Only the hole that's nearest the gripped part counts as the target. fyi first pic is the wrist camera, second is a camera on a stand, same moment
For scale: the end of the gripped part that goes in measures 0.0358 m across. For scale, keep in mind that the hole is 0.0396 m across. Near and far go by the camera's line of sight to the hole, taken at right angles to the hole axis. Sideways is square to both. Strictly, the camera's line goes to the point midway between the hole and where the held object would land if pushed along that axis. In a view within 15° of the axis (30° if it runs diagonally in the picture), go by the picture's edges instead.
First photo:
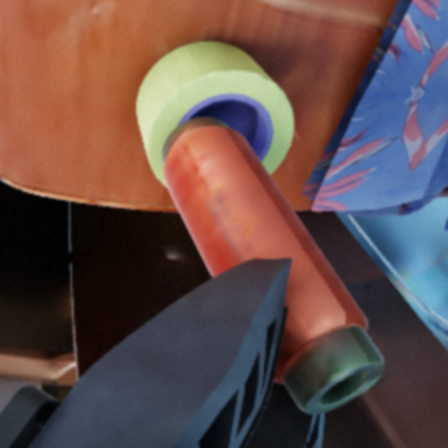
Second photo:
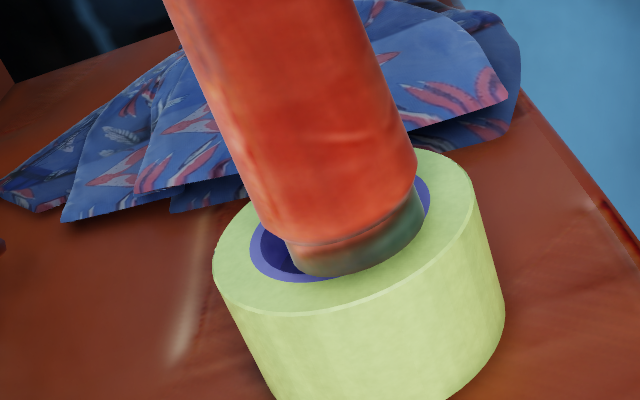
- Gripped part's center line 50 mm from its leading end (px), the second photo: (270, 26)
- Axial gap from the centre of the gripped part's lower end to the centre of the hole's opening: 1.8 mm
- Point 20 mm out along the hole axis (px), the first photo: (239, 167)
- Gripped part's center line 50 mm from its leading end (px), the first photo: (245, 226)
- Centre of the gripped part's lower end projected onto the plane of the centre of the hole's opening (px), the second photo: (359, 238)
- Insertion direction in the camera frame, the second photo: [0.32, 0.81, 0.50]

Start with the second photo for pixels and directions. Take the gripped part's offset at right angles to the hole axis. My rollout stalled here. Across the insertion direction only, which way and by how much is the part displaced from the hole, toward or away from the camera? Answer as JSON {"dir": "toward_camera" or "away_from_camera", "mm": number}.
{"dir": "toward_camera", "mm": 10.9}

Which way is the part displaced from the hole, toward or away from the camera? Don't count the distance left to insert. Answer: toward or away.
toward
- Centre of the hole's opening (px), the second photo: (337, 219)
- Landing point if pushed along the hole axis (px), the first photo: (198, 148)
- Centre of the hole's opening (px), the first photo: (224, 141)
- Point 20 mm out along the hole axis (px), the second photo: (310, 148)

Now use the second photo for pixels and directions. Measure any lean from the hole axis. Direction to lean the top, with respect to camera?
Toward the camera.

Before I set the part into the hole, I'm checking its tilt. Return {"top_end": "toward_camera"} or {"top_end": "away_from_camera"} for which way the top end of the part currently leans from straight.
{"top_end": "away_from_camera"}

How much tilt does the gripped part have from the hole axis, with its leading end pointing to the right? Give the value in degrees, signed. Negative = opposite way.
2

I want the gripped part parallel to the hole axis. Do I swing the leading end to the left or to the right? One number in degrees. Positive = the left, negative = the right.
2
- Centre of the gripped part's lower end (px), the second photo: (356, 232)

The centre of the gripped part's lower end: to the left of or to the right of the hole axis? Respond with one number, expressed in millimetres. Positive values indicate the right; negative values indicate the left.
3.1

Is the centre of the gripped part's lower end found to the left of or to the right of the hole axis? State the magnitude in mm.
Right, 3.1 mm
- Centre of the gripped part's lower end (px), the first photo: (199, 150)
